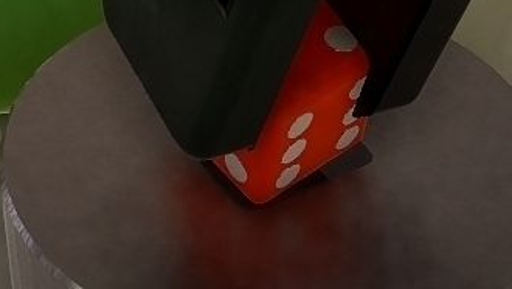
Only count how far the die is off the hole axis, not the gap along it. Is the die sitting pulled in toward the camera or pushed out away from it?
Pulled in toward the camera, 0.7 mm.

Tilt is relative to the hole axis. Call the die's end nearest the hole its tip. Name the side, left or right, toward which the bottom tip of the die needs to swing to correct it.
right

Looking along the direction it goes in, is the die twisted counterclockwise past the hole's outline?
Yes.

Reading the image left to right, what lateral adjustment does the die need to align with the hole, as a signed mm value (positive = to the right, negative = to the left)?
+0.8 mm

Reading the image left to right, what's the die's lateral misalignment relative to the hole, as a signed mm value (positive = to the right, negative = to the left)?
-0.8 mm

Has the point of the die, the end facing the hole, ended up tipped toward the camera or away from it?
Away from it
